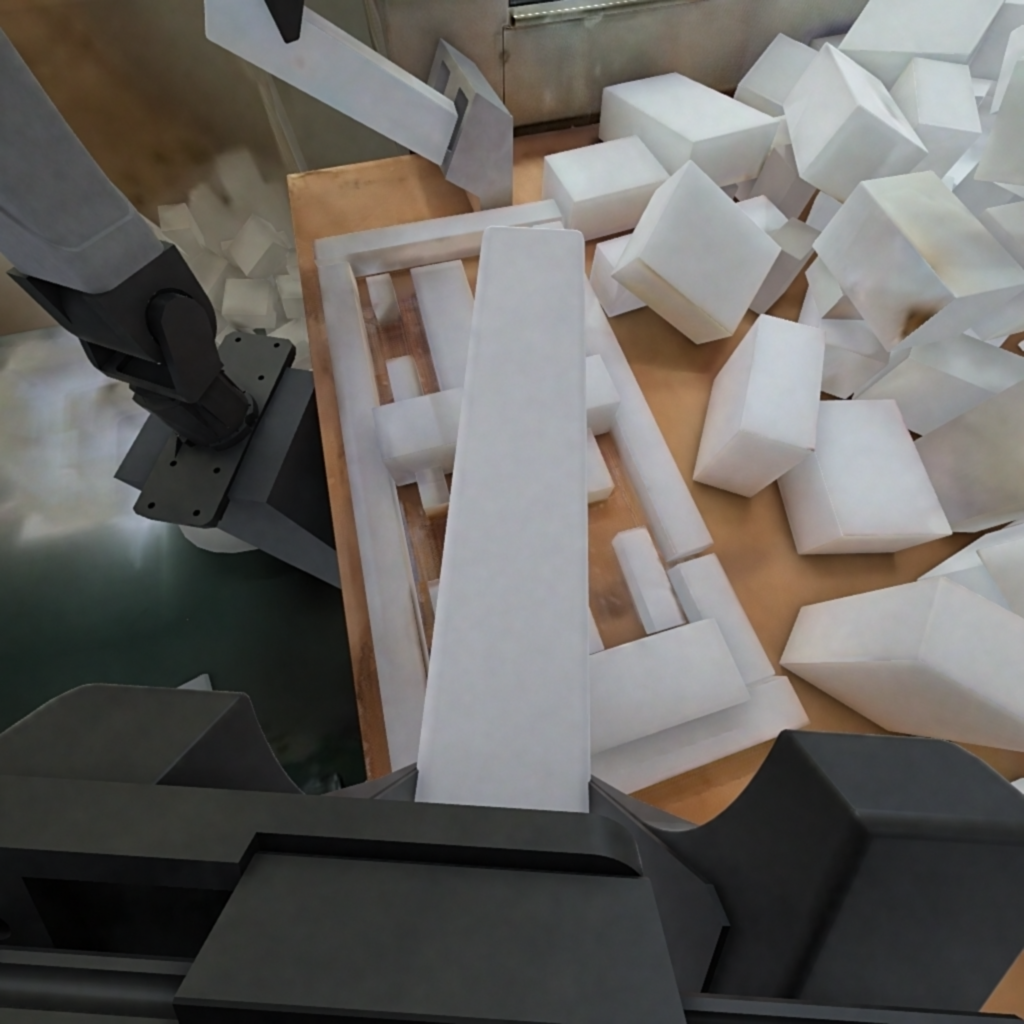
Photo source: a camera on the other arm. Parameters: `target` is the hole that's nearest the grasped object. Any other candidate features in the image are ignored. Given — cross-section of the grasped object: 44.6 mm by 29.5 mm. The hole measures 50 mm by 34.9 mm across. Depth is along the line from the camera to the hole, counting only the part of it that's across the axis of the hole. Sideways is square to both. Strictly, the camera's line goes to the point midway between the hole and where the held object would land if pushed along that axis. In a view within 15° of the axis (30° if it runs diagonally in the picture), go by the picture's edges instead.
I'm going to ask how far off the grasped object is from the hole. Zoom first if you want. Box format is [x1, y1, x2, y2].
[260, 0, 540, 280]
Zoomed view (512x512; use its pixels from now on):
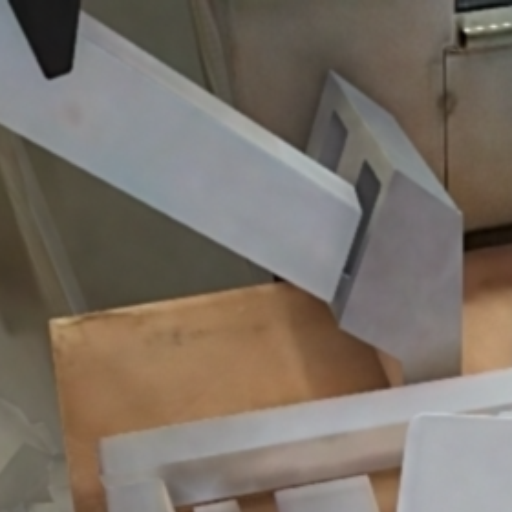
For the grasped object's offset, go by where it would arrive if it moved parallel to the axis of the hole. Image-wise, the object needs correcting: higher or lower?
Higher
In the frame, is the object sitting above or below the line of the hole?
Below
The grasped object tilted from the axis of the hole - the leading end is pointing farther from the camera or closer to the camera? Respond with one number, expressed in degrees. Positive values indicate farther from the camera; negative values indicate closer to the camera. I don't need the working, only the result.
-4.6
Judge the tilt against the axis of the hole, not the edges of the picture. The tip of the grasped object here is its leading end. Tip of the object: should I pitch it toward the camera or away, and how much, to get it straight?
Away, 4.6°
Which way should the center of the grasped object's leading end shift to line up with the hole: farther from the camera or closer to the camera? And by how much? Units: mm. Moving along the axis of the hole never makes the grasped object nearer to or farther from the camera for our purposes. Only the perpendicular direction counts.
Hard to tell from this view: somewhere between 6.0 mm closer and 5.0 mm farther. A closer look or another angle would help.
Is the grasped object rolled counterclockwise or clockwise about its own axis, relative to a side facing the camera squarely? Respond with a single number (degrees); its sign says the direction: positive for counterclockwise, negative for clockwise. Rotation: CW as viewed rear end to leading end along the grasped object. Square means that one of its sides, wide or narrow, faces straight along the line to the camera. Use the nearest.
-17.1
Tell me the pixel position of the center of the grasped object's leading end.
[343, 247]
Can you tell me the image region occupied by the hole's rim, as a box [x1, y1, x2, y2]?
[328, 157, 382, 295]
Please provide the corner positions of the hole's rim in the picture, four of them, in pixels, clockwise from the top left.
[364, 157], [382, 185], [343, 295], [328, 265]
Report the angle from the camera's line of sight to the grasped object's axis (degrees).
75.0
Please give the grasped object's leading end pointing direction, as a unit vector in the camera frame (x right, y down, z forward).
[0.84, 0.06, 0.54]
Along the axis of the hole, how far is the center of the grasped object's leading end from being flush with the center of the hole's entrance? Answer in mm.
1.7 mm
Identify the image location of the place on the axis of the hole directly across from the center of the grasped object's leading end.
[351, 226]
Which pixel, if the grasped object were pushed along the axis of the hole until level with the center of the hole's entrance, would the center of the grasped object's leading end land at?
[345, 249]
